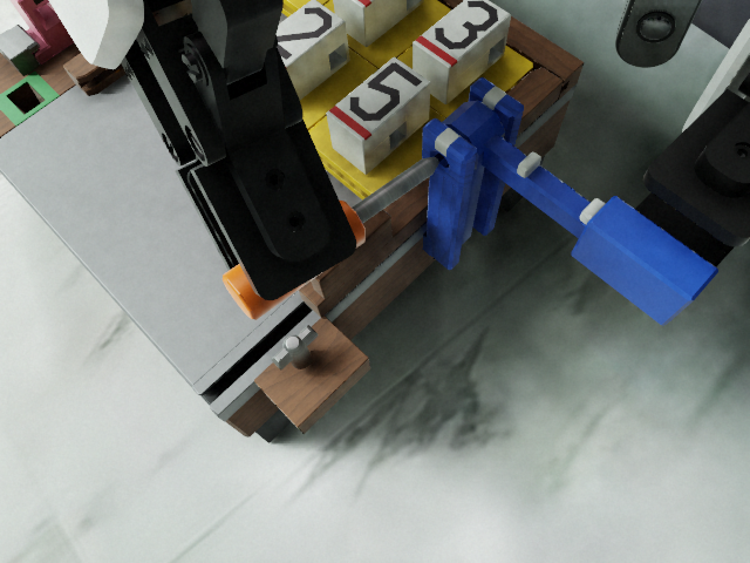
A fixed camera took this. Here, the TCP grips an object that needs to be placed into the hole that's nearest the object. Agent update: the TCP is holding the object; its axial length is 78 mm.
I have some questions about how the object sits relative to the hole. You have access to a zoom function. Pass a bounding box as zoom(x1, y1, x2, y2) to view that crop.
zoom(360, 110, 480, 230)
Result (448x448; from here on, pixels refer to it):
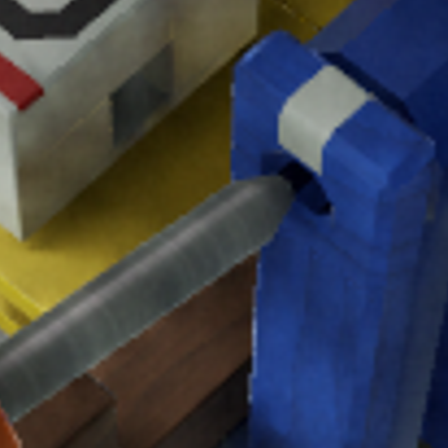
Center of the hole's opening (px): (297, 191)
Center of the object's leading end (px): (284, 187)
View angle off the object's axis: 62°
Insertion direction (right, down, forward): [0.71, -0.66, 0.25]
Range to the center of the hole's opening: 21.0 cm
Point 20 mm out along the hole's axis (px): (140, 333)
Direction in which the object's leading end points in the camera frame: [0.77, -0.57, 0.29]
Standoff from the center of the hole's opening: 2 mm
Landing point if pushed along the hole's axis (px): (301, 172)

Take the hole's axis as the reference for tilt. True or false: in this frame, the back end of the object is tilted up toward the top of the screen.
True

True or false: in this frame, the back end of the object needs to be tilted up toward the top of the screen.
False

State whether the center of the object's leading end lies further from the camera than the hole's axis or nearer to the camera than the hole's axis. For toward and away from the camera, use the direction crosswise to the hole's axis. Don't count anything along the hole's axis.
Nearer
